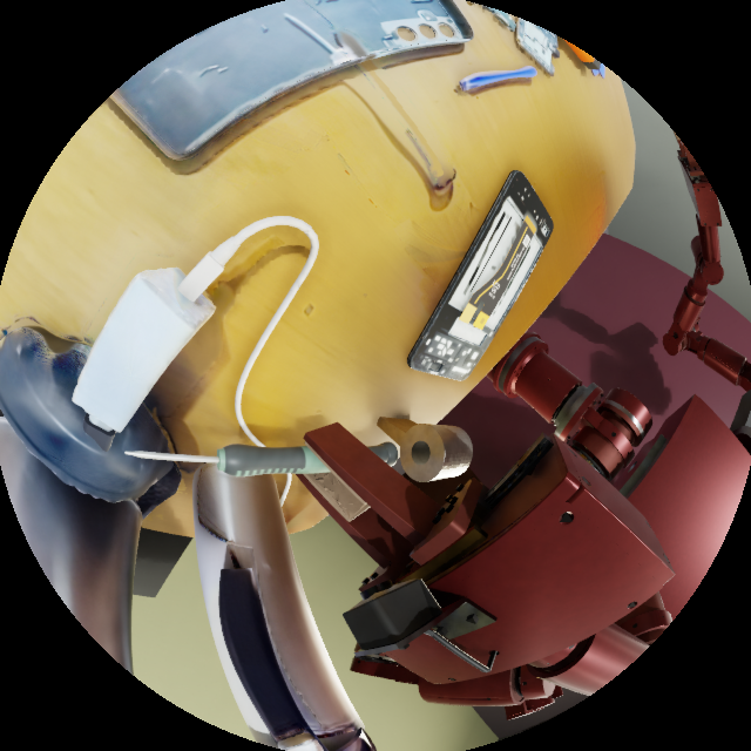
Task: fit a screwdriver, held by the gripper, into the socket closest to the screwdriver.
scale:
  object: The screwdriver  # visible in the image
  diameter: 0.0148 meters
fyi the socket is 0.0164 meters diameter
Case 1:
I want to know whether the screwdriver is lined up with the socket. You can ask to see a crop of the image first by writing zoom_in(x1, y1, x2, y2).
zoom_in(340, 410, 460, 530)
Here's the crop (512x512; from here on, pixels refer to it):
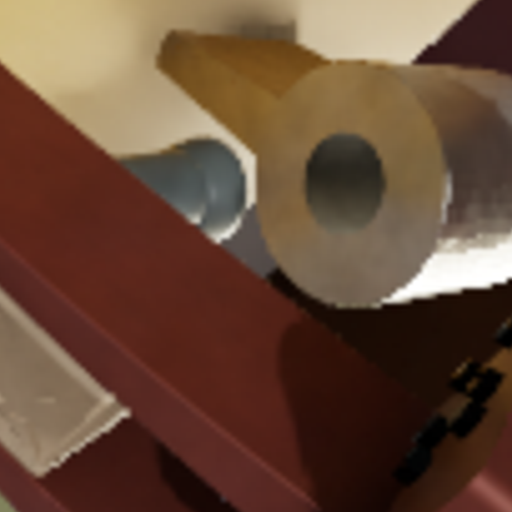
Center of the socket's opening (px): (343, 183)
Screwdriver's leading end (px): (217, 187)
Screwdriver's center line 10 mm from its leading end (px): (166, 192)
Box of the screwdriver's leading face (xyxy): [182, 139, 254, 235]
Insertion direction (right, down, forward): [0.76, 0.18, 0.62]
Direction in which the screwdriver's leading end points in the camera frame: [0.72, 0.14, 0.68]
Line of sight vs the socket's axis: 40°
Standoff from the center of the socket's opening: 27 mm
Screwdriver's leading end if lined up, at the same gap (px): (218, 187)
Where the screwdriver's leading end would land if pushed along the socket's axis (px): (342, 184)

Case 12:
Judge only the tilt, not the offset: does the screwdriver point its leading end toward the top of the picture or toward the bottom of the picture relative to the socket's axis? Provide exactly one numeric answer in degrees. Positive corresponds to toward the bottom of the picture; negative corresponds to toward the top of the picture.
-3

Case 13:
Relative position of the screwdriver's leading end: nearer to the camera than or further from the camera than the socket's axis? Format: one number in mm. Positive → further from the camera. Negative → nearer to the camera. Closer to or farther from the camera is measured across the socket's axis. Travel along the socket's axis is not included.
0

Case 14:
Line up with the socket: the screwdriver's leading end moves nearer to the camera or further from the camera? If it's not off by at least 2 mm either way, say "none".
none

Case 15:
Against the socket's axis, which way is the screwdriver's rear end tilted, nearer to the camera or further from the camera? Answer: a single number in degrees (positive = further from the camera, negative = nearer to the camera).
-3
